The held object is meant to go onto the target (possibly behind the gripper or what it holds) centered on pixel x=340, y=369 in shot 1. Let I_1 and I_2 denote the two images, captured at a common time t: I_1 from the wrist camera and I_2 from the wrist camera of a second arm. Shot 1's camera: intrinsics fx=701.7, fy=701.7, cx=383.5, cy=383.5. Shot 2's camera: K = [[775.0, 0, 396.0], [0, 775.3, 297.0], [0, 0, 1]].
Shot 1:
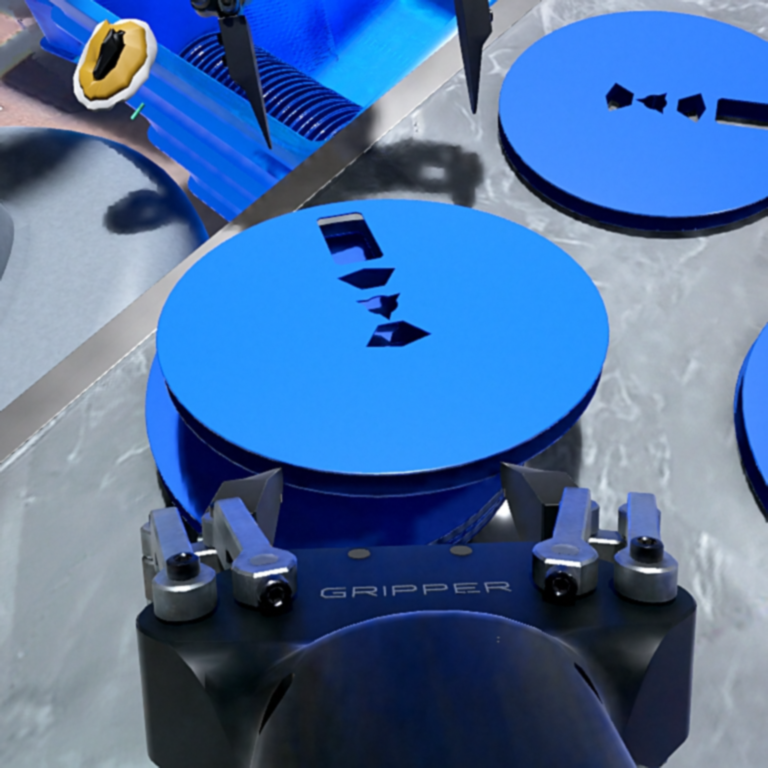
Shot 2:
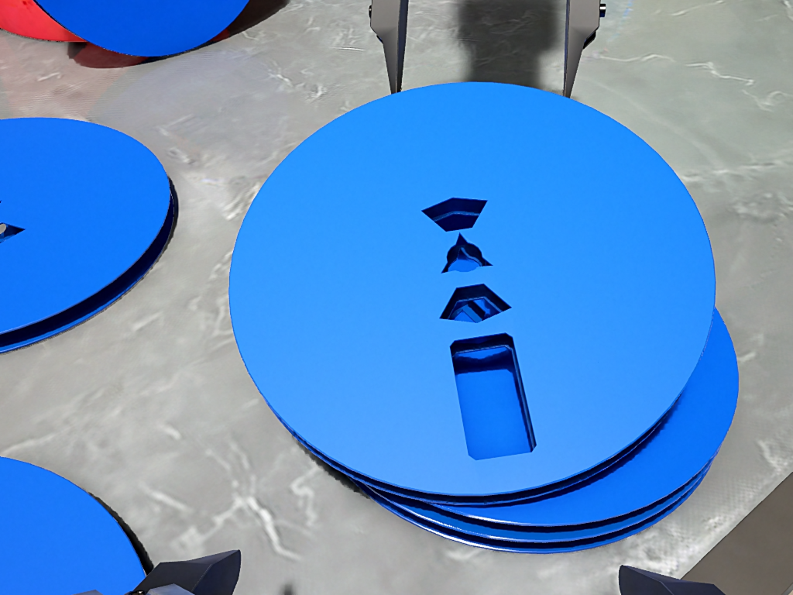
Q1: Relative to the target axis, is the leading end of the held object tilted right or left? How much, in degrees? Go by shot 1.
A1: Left, 6°
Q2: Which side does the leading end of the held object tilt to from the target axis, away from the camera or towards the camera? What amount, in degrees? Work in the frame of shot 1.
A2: Towards, 16°
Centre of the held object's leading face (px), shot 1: (382, 327)
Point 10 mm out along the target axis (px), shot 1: (337, 357)
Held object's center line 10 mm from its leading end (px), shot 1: (381, 307)
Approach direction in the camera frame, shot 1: [0.08, 0.51, 0.86]
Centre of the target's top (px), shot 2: (511, 327)
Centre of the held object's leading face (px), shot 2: (464, 273)
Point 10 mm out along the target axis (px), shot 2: (514, 310)
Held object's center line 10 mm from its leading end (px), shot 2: (464, 259)
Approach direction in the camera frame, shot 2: [-0.02, 0.72, 0.69]
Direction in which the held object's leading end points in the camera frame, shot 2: [0.09, 0.50, 0.86]
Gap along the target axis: 2.8 cm
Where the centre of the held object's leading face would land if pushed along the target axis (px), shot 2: (459, 323)
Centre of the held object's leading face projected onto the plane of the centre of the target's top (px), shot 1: (387, 363)
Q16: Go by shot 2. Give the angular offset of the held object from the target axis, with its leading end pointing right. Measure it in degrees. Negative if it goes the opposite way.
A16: 3
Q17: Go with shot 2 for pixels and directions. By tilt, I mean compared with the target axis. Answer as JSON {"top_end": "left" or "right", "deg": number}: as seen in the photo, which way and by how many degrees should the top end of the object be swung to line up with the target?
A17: {"top_end": "right", "deg": 3}
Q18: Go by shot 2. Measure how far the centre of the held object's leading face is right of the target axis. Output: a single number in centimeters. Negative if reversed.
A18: -2.1
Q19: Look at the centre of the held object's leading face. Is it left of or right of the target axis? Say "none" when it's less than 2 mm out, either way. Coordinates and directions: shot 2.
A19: Left
